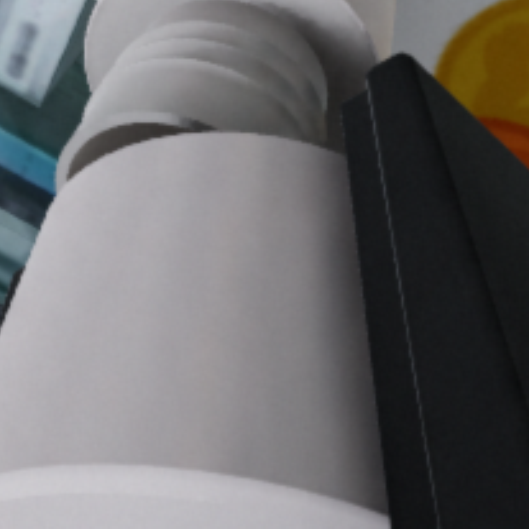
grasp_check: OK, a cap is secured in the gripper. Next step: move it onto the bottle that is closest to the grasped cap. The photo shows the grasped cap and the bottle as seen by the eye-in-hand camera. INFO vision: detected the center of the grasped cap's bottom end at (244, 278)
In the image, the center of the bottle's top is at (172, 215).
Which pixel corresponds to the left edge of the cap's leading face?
(43, 229)
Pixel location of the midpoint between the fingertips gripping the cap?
(252, 237)
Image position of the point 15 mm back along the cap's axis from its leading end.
(226, 437)
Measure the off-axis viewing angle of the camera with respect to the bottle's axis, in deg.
48
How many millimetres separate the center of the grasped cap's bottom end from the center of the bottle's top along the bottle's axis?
3.8 mm
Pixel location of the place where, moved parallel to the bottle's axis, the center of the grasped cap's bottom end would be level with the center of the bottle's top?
(252, 249)
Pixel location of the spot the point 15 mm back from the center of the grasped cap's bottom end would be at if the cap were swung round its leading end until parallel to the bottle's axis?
(203, 423)
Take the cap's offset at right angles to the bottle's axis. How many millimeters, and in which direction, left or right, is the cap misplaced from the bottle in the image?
9.0 mm, right
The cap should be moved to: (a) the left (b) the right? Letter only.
a
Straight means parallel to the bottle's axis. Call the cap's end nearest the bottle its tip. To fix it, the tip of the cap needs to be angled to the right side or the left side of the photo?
It needs to be angled to the right side.
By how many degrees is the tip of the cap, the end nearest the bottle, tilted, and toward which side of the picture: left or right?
9° to the left
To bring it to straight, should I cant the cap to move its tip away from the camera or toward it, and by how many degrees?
Tip away from the camera, 4°
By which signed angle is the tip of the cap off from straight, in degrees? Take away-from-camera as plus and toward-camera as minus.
-4°
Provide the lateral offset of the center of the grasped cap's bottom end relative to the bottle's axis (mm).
9.0
